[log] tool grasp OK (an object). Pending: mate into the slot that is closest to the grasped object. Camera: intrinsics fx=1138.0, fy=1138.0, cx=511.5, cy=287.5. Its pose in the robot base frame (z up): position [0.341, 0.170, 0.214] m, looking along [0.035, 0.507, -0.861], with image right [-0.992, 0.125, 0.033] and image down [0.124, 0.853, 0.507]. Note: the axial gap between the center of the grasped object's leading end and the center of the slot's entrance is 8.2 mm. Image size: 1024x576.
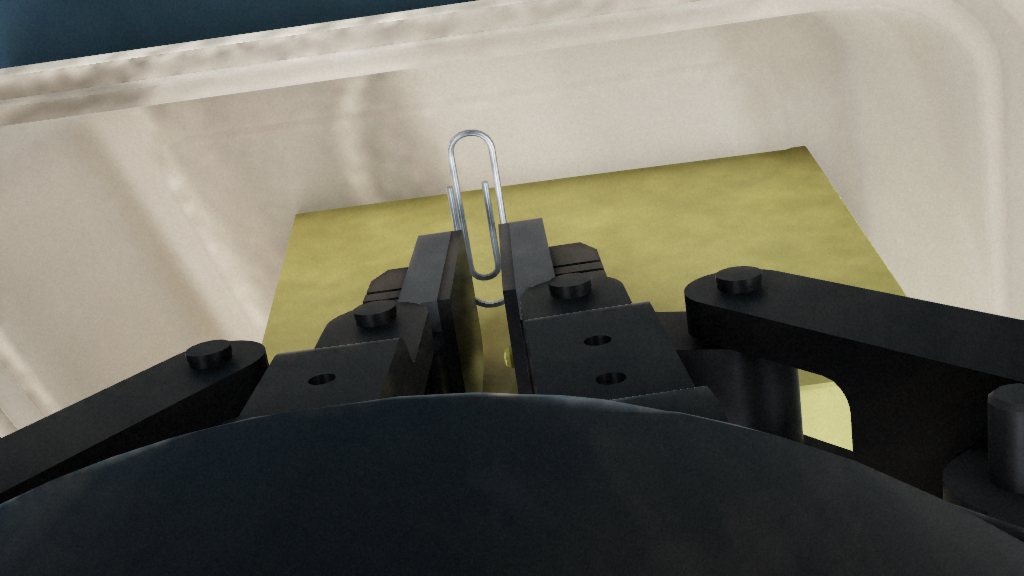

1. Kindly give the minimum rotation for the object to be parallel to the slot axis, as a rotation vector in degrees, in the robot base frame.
[1, 0, 0]
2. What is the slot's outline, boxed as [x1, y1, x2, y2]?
[503, 335, 590, 368]
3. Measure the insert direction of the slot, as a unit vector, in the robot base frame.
[0.00, 1.00, 0.00]
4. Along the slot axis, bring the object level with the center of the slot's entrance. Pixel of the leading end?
[500, 350]
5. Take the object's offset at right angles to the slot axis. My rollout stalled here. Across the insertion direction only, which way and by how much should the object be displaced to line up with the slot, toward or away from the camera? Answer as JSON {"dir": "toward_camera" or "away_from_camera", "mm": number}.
{"dir": "toward_camera", "mm": 2.3}
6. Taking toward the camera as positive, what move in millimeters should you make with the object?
2.3 mm
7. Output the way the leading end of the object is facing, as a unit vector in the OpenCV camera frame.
[0.13, 0.85, 0.52]
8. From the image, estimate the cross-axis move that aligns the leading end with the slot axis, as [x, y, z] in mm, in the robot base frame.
[-7.2, 0.0, 2.0]
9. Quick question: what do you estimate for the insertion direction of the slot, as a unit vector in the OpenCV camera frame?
[0.12, 0.85, 0.51]
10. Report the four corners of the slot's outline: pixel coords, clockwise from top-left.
[503, 346], [586, 335], [590, 357], [504, 368]
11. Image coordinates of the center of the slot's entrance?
[546, 351]
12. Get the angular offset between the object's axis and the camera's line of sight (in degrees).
58
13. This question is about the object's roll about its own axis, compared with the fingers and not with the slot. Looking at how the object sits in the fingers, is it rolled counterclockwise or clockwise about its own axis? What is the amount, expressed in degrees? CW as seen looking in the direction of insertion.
0°
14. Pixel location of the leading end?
[494, 307]
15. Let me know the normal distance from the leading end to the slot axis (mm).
7.5
